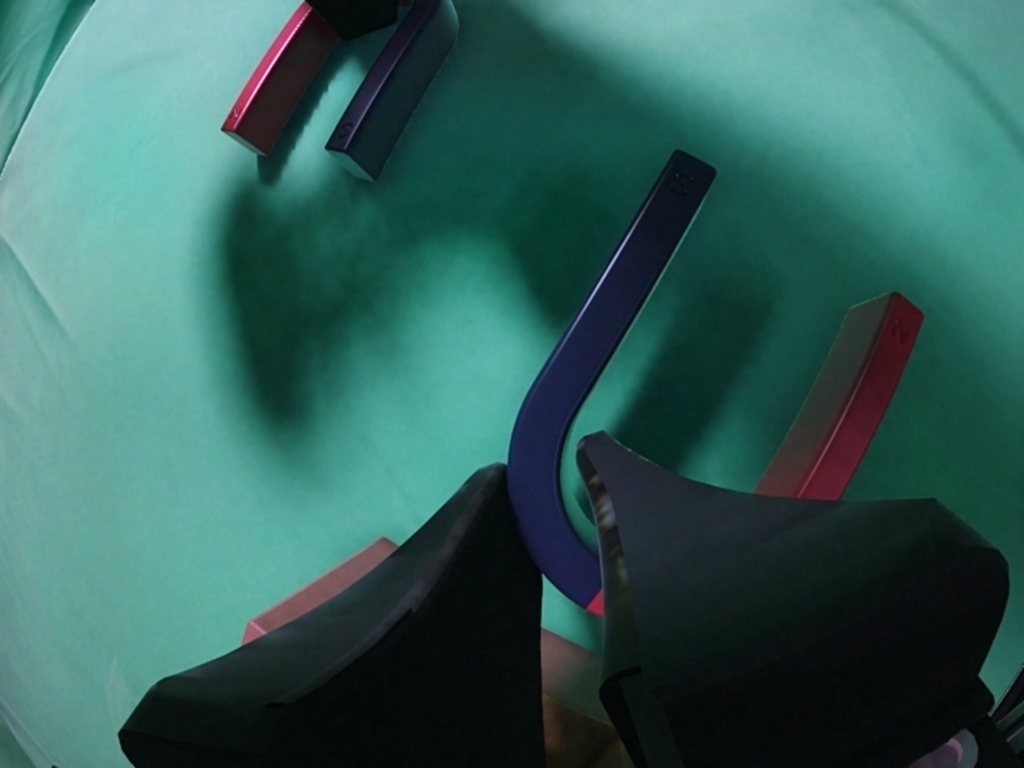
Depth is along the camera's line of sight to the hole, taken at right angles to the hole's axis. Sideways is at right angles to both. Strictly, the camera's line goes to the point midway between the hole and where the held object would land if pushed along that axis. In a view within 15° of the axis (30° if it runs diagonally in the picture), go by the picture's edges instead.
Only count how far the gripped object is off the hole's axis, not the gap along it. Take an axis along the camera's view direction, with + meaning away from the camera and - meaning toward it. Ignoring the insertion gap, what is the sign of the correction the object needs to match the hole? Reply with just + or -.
-

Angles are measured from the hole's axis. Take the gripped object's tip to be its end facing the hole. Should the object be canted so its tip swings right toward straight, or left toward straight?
Right
